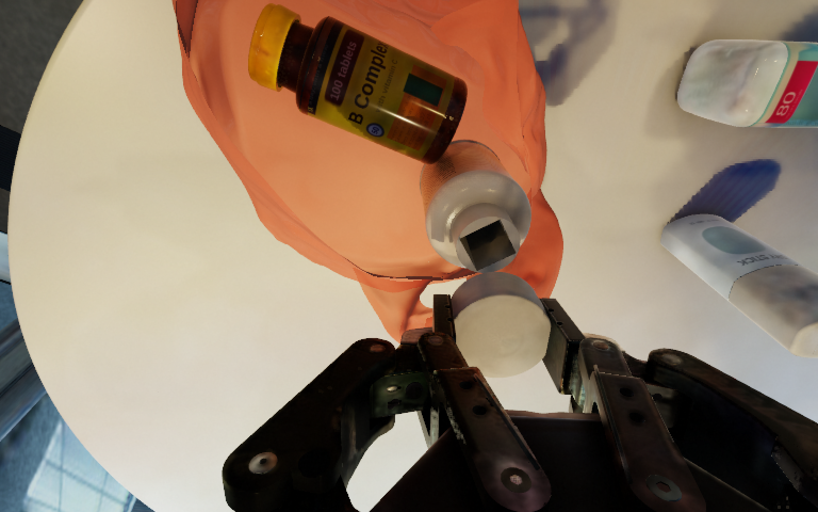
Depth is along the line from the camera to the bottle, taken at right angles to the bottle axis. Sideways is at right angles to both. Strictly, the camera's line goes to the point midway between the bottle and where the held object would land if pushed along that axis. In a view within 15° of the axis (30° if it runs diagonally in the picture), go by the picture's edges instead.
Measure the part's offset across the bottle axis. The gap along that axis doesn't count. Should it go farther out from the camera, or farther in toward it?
Farther in toward the camera, 10.6 mm.

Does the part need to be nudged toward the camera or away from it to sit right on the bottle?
Toward it

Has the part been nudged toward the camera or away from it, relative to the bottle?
Away from it

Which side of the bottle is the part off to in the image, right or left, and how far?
Left, 8.4 mm

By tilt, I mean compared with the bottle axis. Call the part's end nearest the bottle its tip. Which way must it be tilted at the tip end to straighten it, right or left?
left

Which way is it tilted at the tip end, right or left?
right

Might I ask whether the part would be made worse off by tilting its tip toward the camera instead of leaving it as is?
No

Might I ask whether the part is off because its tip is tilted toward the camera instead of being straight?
No

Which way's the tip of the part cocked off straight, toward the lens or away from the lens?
Away
